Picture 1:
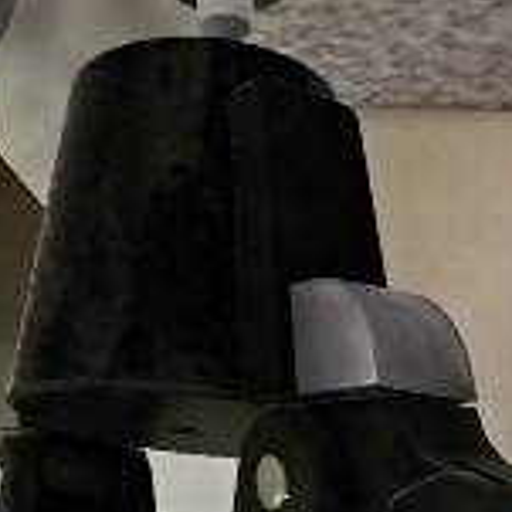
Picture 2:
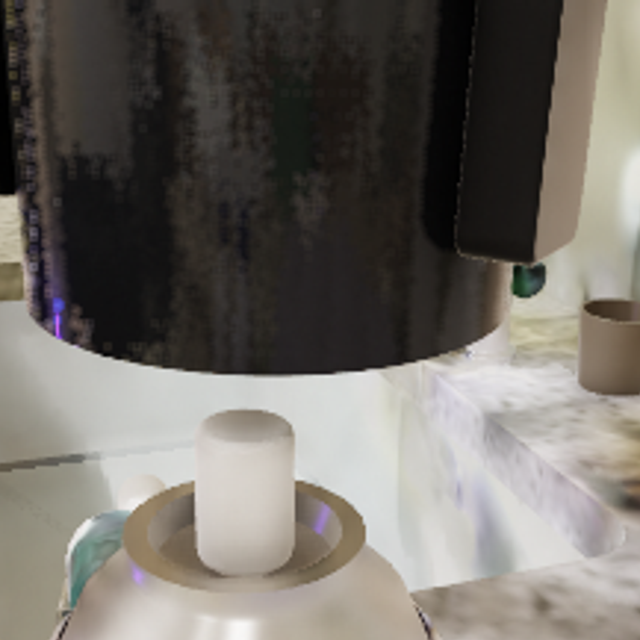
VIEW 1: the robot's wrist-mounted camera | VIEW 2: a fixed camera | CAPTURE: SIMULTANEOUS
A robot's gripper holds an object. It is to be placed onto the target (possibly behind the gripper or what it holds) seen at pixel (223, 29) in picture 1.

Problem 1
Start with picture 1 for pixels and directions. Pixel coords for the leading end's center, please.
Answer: (203, 111)
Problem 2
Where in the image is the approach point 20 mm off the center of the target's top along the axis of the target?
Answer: (220, 121)
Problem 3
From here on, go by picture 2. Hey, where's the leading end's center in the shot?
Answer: (271, 292)
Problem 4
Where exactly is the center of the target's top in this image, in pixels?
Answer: (244, 424)
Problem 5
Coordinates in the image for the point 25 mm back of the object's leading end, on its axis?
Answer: (271, 53)
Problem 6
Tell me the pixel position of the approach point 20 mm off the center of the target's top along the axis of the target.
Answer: (242, 259)
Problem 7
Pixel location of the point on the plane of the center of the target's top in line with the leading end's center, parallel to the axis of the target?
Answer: (271, 433)
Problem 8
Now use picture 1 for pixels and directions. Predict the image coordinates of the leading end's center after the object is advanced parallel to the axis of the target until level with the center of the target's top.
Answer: (207, 35)
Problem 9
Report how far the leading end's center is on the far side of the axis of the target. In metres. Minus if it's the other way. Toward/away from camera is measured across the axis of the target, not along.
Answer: 0.0026
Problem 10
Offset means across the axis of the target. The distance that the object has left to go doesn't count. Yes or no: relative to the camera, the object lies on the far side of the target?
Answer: Yes
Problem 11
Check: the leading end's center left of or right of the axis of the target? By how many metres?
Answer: left, 0.0033 m
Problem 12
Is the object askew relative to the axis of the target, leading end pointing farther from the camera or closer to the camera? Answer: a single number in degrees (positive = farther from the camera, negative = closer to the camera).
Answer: 0
